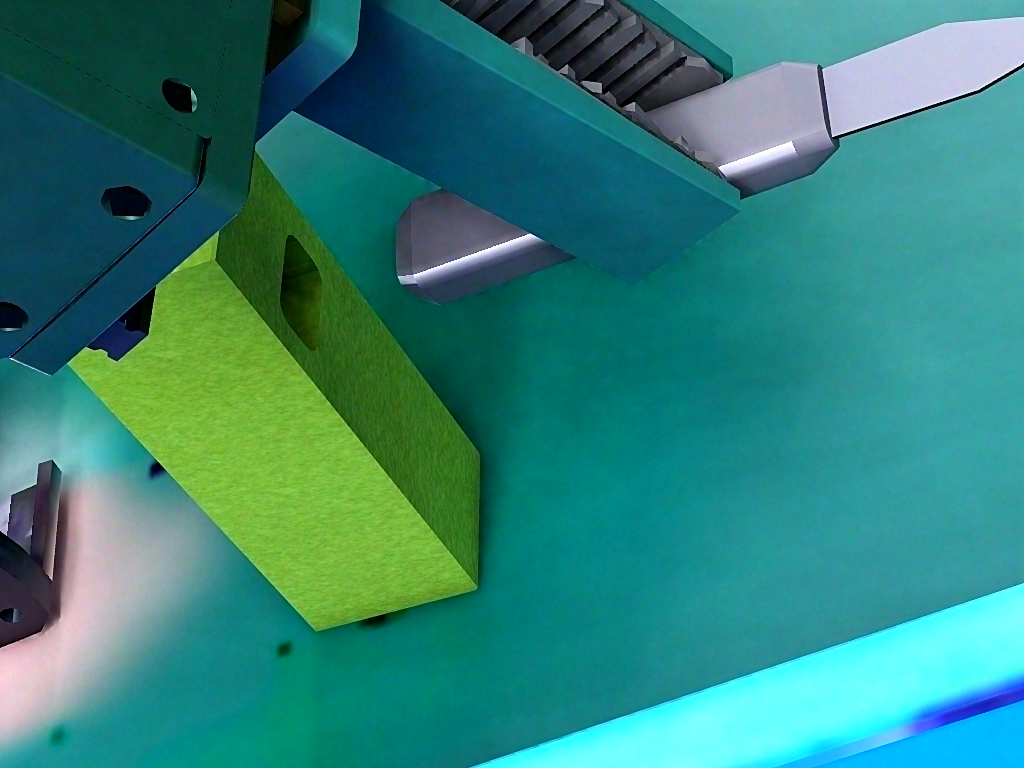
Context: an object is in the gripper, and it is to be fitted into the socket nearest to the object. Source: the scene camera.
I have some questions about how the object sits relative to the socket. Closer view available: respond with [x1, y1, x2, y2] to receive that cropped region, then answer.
[100, 0, 540, 440]
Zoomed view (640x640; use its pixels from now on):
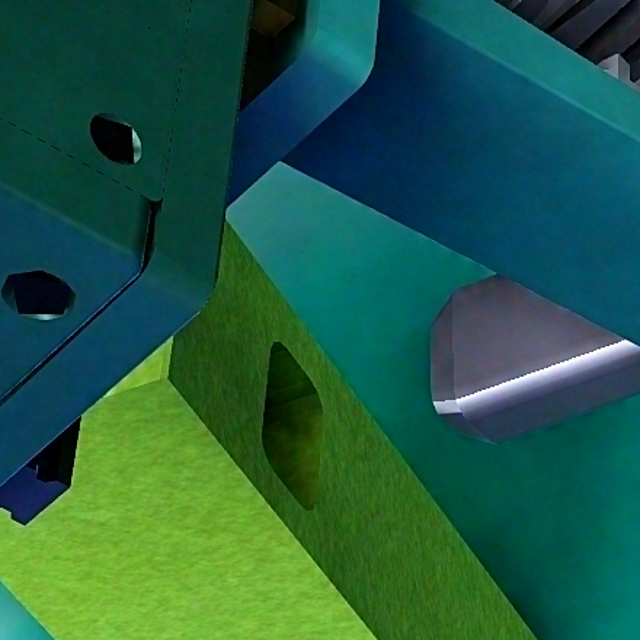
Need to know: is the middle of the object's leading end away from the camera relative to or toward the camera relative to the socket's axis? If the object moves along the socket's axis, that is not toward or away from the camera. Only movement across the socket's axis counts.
toward
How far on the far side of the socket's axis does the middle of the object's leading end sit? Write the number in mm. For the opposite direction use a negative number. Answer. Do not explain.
-4
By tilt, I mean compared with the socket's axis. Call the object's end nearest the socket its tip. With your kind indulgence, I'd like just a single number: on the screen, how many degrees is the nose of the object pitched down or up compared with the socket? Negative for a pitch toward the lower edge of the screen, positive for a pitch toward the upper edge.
-2°
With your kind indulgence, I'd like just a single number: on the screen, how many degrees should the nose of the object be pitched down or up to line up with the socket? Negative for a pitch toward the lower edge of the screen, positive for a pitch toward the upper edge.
+2°
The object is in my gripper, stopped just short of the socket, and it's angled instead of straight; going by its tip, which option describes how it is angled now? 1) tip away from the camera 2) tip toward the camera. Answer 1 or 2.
1
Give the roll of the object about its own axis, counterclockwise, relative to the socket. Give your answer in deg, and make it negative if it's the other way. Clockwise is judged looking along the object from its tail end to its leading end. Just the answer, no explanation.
10
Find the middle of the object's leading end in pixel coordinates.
(449, 376)
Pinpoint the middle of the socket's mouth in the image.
(293, 425)
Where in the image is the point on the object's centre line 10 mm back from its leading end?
(523, 349)
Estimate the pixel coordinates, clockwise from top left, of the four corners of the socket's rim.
(272, 329), (325, 399), (314, 522), (259, 453)
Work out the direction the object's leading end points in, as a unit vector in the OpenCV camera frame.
[-0.87, 0.28, 0.41]
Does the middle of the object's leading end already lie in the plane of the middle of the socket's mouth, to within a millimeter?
no
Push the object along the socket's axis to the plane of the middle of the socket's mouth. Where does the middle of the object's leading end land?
(281, 430)
